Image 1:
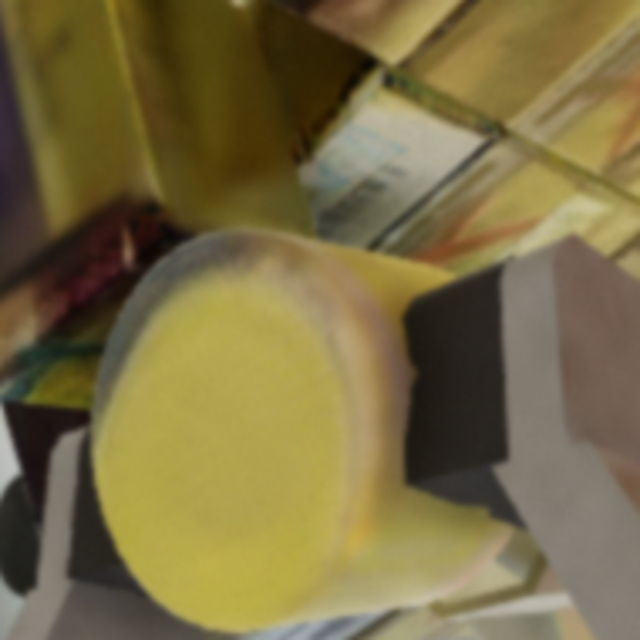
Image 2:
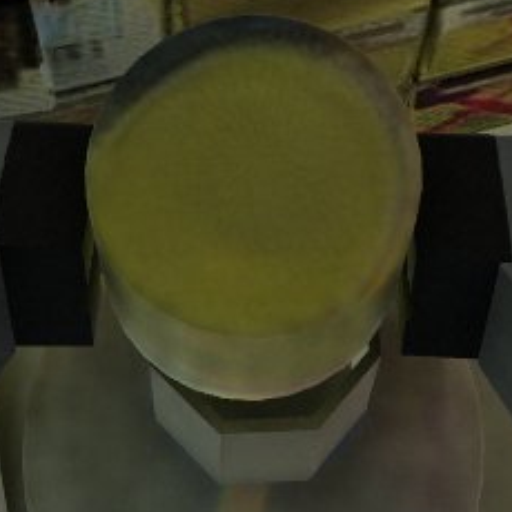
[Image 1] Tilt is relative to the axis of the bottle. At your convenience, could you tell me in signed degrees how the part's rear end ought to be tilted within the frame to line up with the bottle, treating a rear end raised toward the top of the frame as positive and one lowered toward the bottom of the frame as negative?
+3°
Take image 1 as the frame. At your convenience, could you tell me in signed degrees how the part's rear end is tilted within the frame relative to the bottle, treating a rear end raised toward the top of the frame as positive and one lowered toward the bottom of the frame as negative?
-3°
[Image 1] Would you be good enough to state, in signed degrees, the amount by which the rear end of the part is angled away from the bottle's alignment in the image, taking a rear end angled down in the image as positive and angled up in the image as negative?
+3°
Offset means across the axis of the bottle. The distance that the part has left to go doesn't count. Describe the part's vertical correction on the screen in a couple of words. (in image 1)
Move it down
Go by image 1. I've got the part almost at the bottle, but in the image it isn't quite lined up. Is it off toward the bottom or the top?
top
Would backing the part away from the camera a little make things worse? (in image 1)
Yes
